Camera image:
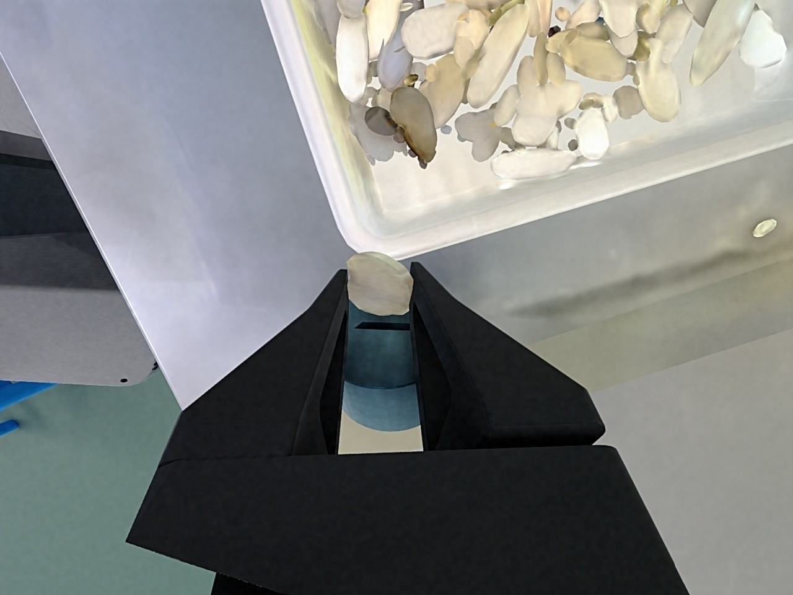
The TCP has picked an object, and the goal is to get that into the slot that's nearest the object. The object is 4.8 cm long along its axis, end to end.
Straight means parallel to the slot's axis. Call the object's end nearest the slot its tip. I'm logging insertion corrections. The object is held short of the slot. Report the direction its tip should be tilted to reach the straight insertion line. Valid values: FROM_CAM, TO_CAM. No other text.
TO_CAM

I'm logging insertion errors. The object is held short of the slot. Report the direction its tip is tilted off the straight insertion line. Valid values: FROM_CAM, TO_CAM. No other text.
FROM_CAM

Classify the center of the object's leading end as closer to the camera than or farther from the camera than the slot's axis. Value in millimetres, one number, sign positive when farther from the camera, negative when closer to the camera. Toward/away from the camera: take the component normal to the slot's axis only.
5.1
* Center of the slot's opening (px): (387, 326)
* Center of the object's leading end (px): (384, 313)
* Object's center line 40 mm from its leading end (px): (374, 265)
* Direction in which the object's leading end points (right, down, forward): [0.05, 0.42, 0.91]
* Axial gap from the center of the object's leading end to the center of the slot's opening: 2.3 mm
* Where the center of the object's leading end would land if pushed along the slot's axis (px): (385, 317)
